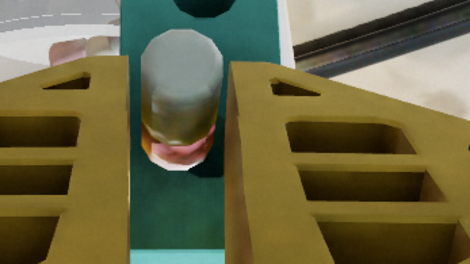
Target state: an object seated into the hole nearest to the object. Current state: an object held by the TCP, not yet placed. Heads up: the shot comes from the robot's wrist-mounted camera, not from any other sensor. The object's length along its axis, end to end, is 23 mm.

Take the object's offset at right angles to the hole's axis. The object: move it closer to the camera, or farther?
Farther
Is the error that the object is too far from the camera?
No
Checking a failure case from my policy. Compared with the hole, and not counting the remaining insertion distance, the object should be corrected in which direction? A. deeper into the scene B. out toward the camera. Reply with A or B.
A
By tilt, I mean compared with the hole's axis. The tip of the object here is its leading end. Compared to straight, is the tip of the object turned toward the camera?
No
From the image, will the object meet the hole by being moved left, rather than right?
No
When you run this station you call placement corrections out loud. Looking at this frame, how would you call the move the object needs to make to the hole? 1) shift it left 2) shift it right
2
